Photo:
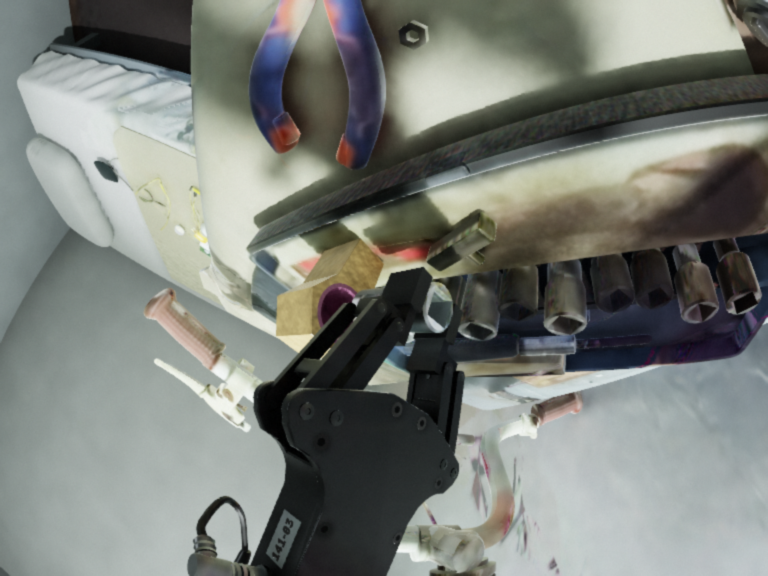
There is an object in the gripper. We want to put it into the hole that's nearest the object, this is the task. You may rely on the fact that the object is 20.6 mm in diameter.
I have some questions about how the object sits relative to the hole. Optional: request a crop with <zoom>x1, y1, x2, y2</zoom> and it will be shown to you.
<zoom>260, 200, 490, 430</zoom>
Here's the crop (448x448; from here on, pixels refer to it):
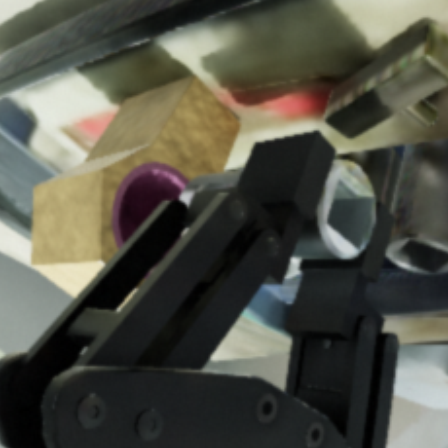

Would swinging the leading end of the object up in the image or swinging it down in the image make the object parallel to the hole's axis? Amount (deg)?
4 deg down

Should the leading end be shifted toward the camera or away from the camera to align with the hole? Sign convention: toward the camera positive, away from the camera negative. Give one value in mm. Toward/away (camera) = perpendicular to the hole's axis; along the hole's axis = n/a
9.3

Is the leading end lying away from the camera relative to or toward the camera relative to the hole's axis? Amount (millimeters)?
9.3 mm away

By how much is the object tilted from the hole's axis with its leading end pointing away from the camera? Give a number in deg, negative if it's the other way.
4

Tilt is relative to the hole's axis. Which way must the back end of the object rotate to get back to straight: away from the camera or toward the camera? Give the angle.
Away from the camera, 4°
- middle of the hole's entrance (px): [160, 222]
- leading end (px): [206, 214]
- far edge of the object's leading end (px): [235, 211]
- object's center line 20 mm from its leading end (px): [263, 212]
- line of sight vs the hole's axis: 41 deg
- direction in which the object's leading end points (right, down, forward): [-0.70, 0.07, 0.71]
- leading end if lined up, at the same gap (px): [180, 219]
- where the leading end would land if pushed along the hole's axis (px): [187, 217]
